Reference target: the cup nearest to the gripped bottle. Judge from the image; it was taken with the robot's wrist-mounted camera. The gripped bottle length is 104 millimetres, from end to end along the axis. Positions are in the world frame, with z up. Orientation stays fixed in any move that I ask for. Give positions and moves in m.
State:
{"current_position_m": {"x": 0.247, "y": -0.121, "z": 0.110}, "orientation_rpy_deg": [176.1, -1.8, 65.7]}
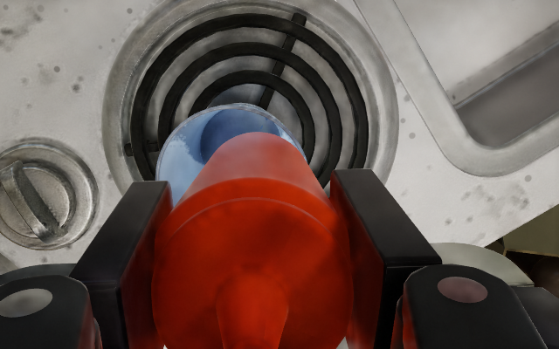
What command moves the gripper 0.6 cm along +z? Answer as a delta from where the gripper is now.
{"x": 0.000, "y": 0.000, "z": 0.006}
